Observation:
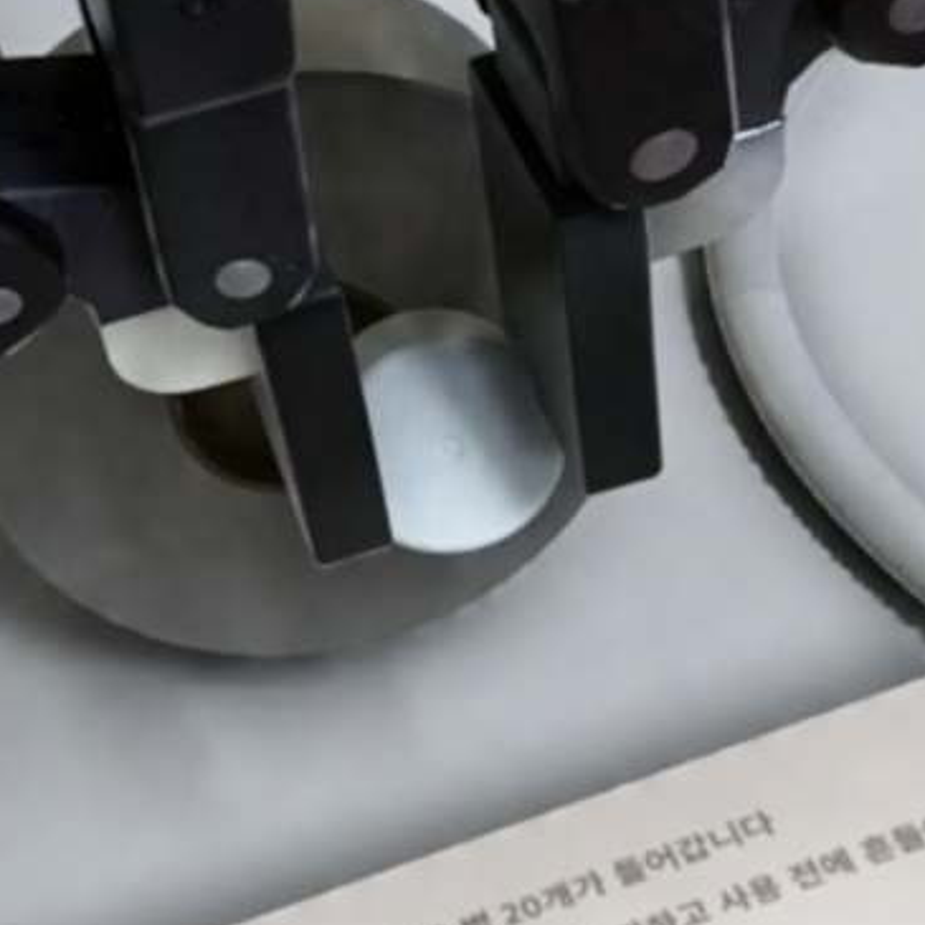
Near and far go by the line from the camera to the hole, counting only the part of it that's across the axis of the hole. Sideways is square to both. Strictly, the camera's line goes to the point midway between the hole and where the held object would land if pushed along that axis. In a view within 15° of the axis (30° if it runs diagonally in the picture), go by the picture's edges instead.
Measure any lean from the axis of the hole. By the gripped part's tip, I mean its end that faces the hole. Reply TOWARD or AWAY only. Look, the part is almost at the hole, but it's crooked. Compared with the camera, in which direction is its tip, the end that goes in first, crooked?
AWAY

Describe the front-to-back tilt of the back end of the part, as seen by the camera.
Leaning toward the camera

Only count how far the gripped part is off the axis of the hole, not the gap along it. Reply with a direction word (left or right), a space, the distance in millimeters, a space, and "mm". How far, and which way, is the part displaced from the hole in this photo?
right 12 mm

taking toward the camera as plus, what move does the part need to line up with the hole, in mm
-1 mm

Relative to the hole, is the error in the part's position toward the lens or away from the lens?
Toward the lens

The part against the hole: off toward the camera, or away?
toward the camera
